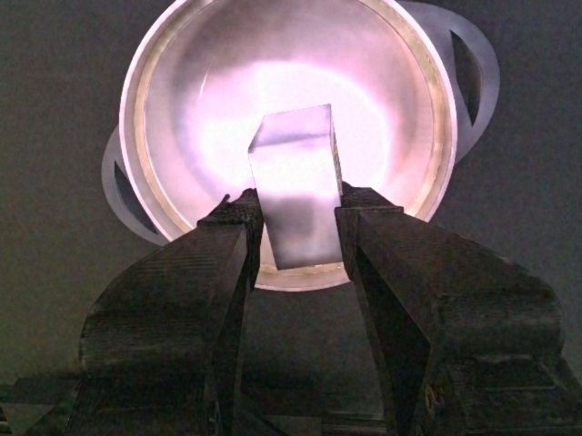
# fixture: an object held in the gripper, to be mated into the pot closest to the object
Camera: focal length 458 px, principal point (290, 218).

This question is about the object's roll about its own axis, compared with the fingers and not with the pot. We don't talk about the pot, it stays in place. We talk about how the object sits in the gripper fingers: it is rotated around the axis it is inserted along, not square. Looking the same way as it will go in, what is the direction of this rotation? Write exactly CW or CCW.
CCW
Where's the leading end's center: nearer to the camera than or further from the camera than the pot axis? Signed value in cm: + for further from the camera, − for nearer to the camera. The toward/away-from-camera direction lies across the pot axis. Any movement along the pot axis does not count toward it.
0.12
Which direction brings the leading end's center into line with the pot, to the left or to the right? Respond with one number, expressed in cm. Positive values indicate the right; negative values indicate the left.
-0.82
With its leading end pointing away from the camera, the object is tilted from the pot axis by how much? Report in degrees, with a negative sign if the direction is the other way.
-1
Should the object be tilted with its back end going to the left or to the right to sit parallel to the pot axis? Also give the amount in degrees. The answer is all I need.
1° right
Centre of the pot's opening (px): (285, 153)
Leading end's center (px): (308, 162)
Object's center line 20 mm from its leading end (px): (304, 186)
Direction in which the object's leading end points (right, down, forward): [0.08, -0.47, 0.88]
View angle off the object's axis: 21°
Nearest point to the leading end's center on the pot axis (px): (285, 156)
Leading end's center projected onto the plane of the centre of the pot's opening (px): (308, 159)
